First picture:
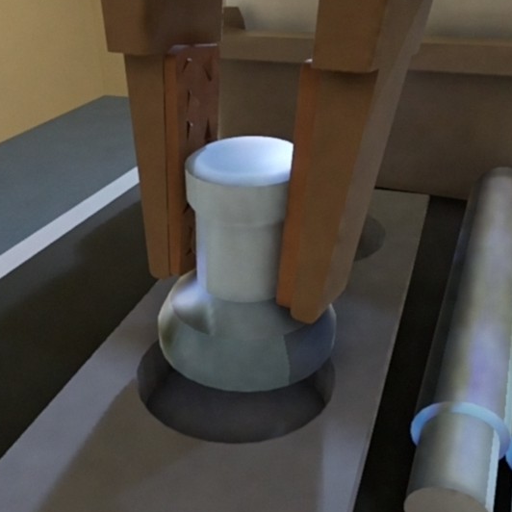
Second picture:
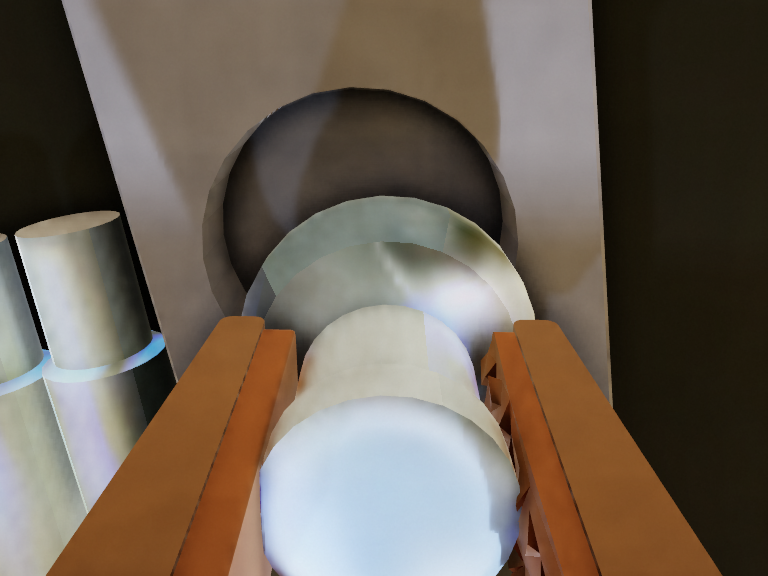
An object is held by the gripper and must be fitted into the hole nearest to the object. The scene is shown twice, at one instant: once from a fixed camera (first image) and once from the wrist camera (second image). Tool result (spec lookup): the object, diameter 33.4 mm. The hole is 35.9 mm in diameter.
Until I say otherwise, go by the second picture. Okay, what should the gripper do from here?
Move the object 3.5 mm left and 10.1 mm towards the camera. Then slide it straight in.
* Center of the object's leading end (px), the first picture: (245, 332)
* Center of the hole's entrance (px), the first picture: (234, 370)
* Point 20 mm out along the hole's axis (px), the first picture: (233, 273)
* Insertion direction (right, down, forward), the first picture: [0.05, 0.75, 0.66]
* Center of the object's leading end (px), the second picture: (387, 336)
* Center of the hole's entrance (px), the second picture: (360, 251)
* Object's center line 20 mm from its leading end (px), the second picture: (387, 423)
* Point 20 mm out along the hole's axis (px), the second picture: (353, 318)
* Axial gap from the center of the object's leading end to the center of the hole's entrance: 0.9 mm
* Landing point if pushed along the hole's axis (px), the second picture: (387, 333)
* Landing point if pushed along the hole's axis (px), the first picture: (245, 336)
